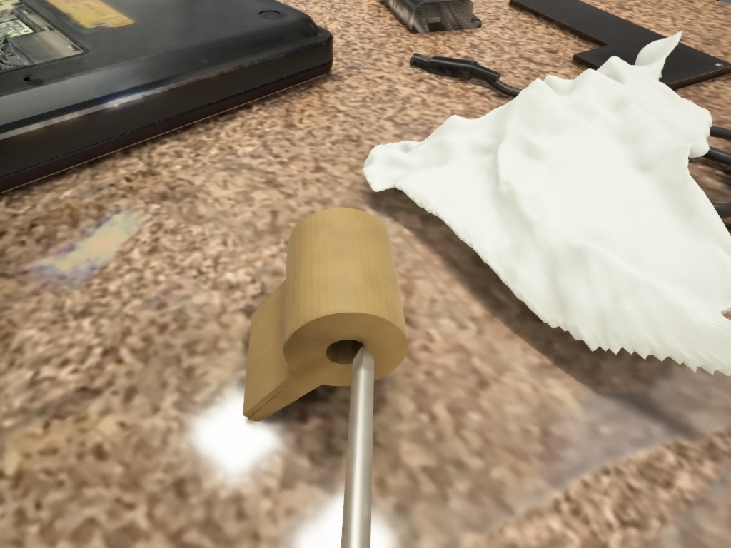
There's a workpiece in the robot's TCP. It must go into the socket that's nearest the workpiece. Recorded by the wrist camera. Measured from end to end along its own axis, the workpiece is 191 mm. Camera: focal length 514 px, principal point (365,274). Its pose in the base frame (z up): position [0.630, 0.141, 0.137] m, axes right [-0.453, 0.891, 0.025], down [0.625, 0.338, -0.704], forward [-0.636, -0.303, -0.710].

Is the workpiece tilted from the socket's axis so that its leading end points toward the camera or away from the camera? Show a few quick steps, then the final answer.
Leading end at (364,347)
30 mm back along its center line: (359,456)
If it were straight, that would be at (375,467)
The difference has a component of 10.2 px toward the camera
At about 2.22 px/mm, that's 10.2 / 2.22 = 4.6 mm
Its tail end leans asin(4.6 / 30) = 9° that way, so its leading end points away from the camera
=> Away
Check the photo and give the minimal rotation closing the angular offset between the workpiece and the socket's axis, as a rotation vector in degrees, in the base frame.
[-4, 7, 6]
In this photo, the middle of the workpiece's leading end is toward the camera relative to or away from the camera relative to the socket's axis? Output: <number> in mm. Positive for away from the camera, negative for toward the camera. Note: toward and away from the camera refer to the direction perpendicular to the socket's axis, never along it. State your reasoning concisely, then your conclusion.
Leading end at (364,347), socket at (346,352)
Gap along the axis ≈ 1.5 mm
Pushed straight in, it lands at (363,342)
Its miss has a component of 8.7 px toward the camera
Scale that way ≈ 2.44 px/mm
Offset = 8.7 / 2.44 = 3.6 mm
=> -3.6
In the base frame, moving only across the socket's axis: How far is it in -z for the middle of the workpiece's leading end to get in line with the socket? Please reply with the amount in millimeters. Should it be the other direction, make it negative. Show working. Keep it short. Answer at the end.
Move right ≈ -4.4 mm, along [-0.52, 0.85, 0.06]
Move away from the camera ≈ 3.6 mm, along [-0.03, 0.05, -1.00]
z: -4.4 × 0.06 + 3.6 × -1.0 = -3.9 mm
=> 3.9
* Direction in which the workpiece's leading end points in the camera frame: [0.02, -0.60, 0.80]
